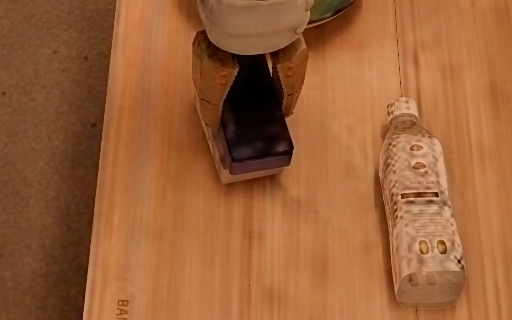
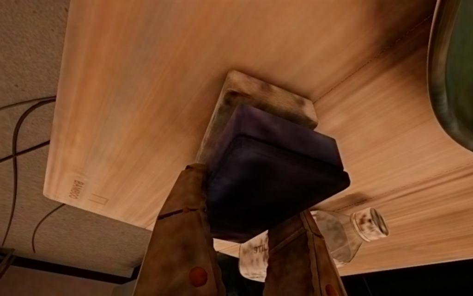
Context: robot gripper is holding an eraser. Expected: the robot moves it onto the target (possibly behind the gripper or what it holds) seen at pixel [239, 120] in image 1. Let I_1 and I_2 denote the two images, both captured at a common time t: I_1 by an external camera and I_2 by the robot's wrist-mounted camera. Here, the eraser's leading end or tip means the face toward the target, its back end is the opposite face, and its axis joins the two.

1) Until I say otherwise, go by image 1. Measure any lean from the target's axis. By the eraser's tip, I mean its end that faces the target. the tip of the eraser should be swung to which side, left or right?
right
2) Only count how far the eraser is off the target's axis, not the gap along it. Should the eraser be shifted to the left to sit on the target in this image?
Yes
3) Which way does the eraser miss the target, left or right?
right
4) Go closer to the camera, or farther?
Farther.
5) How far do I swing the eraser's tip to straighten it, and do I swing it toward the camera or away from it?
3°, toward the camera
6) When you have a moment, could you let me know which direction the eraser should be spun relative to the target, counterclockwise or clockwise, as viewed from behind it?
Counterclockwise
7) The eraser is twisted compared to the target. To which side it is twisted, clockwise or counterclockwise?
Clockwise
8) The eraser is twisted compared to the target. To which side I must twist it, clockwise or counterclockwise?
Counterclockwise
